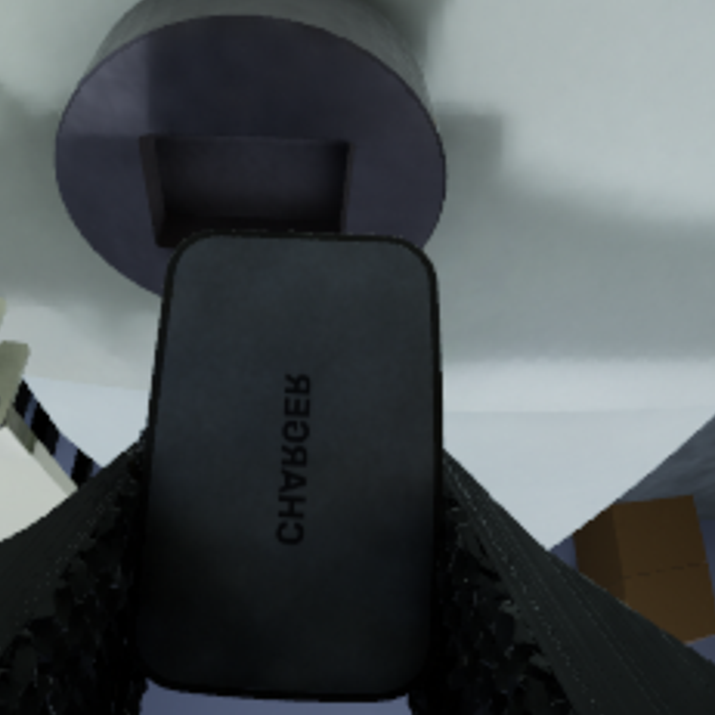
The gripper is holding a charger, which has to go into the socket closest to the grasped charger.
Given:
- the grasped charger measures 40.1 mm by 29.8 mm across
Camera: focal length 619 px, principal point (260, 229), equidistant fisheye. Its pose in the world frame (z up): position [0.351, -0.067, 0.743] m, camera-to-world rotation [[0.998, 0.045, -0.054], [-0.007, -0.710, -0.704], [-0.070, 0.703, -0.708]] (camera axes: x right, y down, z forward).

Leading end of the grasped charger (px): (301, 270)
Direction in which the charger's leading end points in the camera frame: [0.06, -0.88, 0.47]
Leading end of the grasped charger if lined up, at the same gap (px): (233, 299)

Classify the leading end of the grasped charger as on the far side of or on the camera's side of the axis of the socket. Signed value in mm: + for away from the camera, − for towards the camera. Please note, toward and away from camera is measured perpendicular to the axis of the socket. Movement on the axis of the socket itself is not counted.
-9.6

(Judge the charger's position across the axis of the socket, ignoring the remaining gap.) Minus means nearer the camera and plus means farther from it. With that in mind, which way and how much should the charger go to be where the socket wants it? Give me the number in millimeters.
+9.6 mm
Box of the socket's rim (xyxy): [136, 133, 355, 256]

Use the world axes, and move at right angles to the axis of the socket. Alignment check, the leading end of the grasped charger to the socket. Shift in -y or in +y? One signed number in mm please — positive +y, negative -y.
-9.0

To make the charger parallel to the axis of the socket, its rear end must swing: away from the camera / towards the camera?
Towards

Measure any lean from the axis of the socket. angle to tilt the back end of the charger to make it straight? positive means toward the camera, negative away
+17°
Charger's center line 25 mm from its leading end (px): (295, 416)

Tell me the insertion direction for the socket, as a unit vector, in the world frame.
[0.00, 0.00, -1.00]
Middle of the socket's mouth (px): (246, 199)

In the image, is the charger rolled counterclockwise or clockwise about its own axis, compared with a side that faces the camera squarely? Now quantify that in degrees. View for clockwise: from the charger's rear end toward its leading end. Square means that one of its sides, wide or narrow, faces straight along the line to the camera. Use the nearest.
0°
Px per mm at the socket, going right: 4.7
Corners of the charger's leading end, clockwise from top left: (191, 224), (415, 233), (386, 305), (212, 297)

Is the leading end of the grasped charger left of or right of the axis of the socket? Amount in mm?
11.4 mm right

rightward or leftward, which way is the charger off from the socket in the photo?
rightward

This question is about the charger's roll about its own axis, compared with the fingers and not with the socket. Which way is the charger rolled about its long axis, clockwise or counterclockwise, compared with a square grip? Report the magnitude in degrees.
0°
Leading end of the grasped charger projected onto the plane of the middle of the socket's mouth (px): (304, 168)
